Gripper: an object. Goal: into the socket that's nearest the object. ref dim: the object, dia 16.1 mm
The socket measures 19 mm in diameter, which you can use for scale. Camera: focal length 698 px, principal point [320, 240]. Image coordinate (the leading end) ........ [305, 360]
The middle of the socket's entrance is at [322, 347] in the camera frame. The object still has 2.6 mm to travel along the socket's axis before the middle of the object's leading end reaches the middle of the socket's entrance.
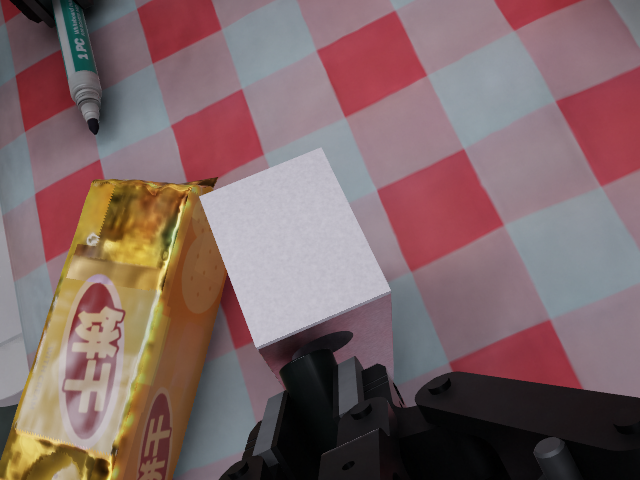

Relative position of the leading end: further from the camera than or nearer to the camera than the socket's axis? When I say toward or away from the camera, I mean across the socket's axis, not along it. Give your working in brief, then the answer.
Leading end at [305, 360], socket at [322, 347]
Gap along the axis ≈ 2.6 mm
Pushed straight in, it lands at [301, 352]
Its miss has a component of 3.4 px nearer to the camera
Scale that way ≈ 1.04 px/mm
Offset = 3.4 / 1.04 = 3.3 mm
Answer: Nearer
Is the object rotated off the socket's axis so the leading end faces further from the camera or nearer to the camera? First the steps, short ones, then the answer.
Leading end at [305, 360]
20 mm back along its center line: [333, 427]
If it were straight, that would be at [332, 427]
The difference has a component of 1.1 px further from the camera
At about 0.72 px/mm, that's 1.1 / 0.72 = 1.5 mm
Its rear end leans asin(1.5 / 20) = 4° that way, so its leading end points nearer to the camera
Answer: Nearer
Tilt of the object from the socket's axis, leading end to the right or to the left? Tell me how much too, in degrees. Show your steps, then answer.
Leading end at [305, 360]
20 mm back along its center line: [333, 427]
If it were straight, that would be at [332, 427]
The difference has a component of 1.4 px to the right
At about 3.71 px/mm, that's 1.4 / 3.71 = 0.4 mm
Its rear end leans asin(0.4 / 20) = 1° that way, so its leading end points to the left
Answer: 1 degree left
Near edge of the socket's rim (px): [319, 337]
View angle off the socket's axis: 73 degrees
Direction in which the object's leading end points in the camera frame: [-0.40, -0.85, 0.35]
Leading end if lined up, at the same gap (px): [326, 355]
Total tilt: 5 degrees
